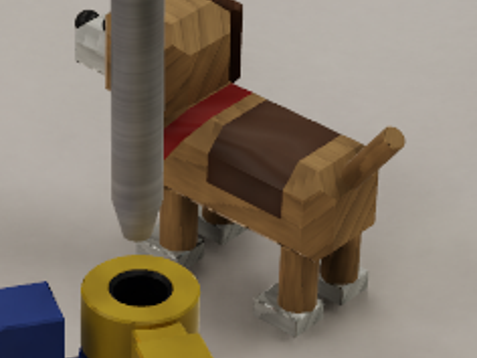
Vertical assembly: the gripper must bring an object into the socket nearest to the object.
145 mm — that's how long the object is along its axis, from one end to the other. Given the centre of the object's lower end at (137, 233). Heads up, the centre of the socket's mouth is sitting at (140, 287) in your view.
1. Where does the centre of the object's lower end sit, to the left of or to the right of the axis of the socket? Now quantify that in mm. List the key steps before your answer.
Lower end at (137, 233), socket at (140, 287)
Gap along the axis ≈ 6.5 mm
Pushed straight in, it lands at (136, 279)
Its miss has a component of 4.6 px left
Scale that way ≈ 8.54 px/mm
Offset = 4.6 / 8.54 = 0.5 mm
Answer: Left, 0.5 mm
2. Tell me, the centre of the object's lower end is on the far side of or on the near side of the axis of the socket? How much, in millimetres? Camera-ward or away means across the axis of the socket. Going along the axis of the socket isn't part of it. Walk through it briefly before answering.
Lower end at (137, 233), socket at (140, 287)
Gap along the axis ≈ 6.5 mm
Pushed straight in, it lands at (136, 279)
Its miss has a component of 8.1 px to the far side
Scale that way ≈ 4.95 px/mm
Offset = 8.1 / 4.95 = 1.6 mm
Answer: Far side, 1.6 mm
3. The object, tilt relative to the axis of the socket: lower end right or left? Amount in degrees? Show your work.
Lower end at (137, 233)
30 mm back along its center line: (137, 7)
If it were straight, that would be at (141, 8)
The difference has a component of 4.3 px left
At about 9.07 px/mm, that's 4.3 / 9.07 = 0.5 mm
Its top leans asin(0.5 / 30) = 1° that way, so its lower end points right
Answer: Right, 1°
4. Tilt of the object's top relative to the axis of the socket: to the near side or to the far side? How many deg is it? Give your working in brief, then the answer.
Lower end at (137, 233)
30 mm back along its center line: (137, 7)
If it were straight, that would be at (141, 8)
The difference has a component of 1.2 px to the far side
At about 4.59 px/mm, that's 1.2 / 4.59 = 0.3 mm
Its top leans asin(0.3 / 30) = 1° that way, so its lower end points to the near side
Answer: Far side, 1°
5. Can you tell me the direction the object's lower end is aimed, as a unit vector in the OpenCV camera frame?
[0.00, 0.81, 0.58]
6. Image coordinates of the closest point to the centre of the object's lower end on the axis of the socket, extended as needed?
(141, 241)
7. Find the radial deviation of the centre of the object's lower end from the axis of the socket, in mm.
1.7 mm
